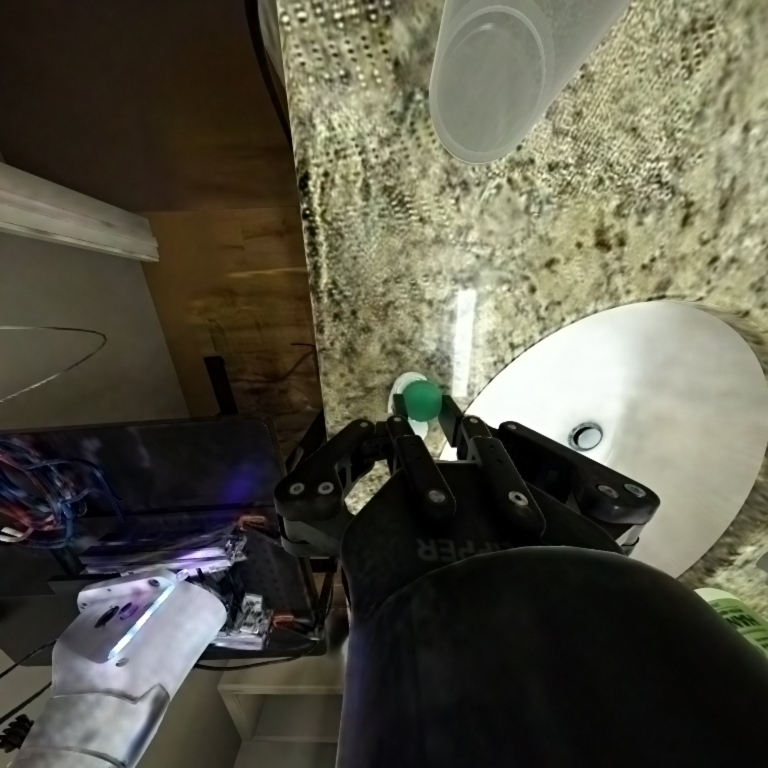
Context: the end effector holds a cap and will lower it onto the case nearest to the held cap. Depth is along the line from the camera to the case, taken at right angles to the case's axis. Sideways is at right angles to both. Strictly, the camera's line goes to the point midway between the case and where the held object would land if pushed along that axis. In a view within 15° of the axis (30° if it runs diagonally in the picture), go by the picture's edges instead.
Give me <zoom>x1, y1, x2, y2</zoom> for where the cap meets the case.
<zoom>360, 340, 460, 440</zoom>
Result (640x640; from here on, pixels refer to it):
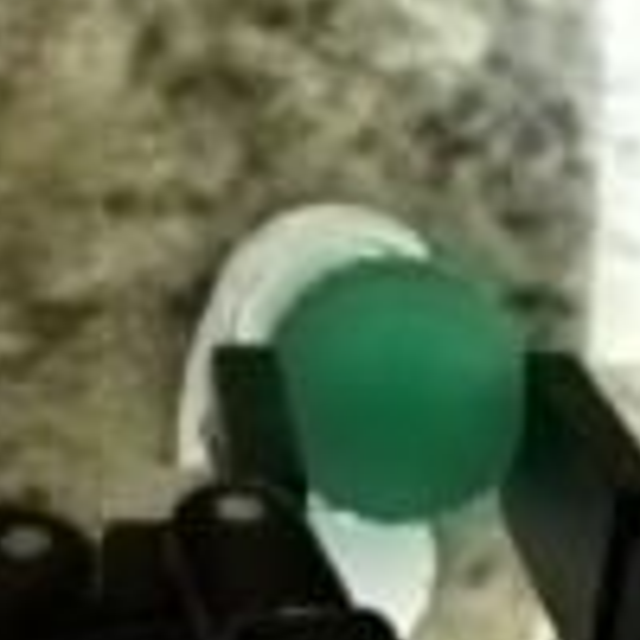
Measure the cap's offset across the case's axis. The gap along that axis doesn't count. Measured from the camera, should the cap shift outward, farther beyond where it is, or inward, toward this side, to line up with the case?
Inward
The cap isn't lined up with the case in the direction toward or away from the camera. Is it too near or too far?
Too far
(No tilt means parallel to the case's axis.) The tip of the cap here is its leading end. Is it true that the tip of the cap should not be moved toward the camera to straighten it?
No
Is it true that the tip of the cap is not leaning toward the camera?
Yes
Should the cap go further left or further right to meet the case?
left
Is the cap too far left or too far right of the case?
right
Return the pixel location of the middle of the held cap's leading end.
(389, 383)
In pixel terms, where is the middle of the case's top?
(336, 340)
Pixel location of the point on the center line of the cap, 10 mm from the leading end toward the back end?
(399, 407)
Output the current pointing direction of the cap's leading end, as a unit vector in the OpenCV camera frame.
[0.04, -0.21, 0.98]
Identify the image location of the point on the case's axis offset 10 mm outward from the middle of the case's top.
(345, 369)
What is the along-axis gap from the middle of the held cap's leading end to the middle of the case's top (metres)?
0.0058 m
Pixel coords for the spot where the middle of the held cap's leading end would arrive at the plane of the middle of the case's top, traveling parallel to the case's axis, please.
(382, 365)
